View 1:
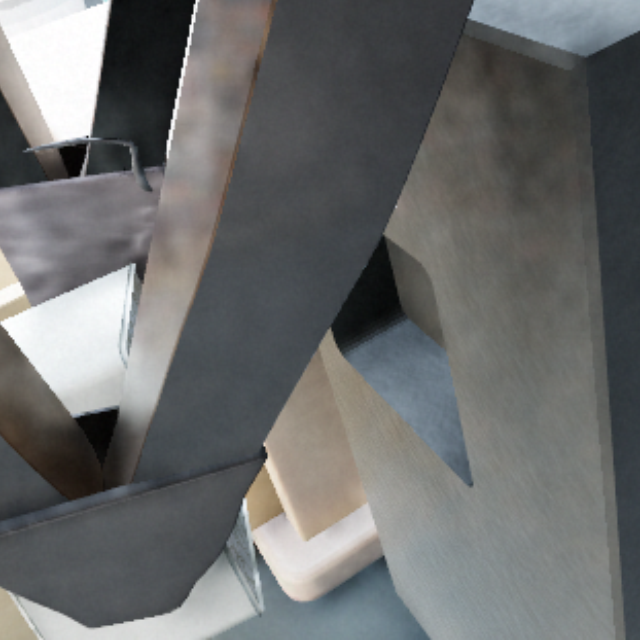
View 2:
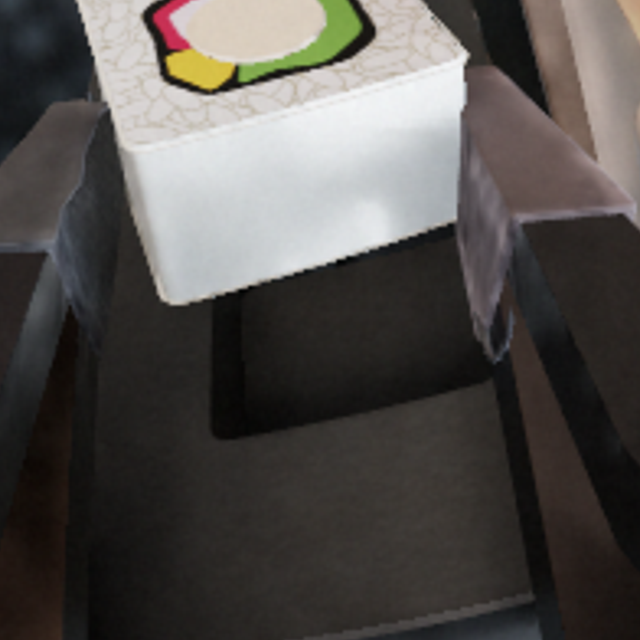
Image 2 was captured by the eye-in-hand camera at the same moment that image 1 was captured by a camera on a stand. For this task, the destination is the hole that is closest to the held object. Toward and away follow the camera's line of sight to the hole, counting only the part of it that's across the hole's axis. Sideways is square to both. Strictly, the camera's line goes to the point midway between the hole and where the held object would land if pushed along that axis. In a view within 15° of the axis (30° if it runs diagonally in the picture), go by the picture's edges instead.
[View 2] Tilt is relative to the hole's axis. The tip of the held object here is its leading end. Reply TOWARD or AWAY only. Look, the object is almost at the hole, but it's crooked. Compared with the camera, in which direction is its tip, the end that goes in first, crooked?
TOWARD

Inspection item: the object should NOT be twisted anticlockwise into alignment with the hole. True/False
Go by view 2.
True

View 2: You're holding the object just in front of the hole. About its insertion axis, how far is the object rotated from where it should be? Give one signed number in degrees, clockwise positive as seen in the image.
-17°

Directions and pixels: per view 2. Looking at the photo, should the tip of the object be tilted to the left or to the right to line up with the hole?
To the right.

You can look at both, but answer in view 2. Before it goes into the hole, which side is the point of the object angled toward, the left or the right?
It's angled toward the left.
